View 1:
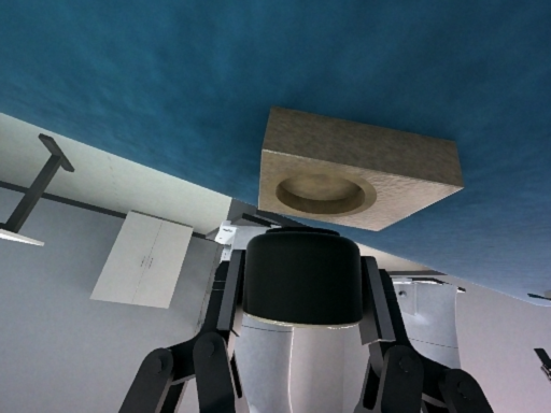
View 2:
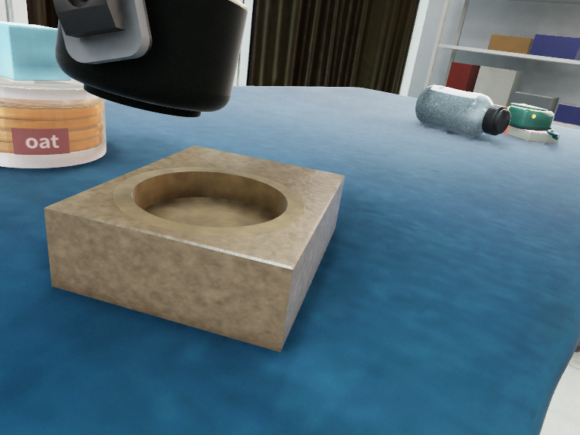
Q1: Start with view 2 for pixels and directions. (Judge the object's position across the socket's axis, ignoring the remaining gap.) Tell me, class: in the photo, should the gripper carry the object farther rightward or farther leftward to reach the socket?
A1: It should carry it farther rightward.

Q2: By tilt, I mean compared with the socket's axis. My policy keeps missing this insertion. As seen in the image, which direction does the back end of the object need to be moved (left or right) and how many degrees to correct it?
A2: Left, 9 degrees

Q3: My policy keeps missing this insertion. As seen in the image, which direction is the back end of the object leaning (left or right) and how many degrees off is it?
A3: Right, 9 degrees

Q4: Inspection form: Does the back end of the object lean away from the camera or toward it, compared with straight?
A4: The back end leans 3° away from the camera.
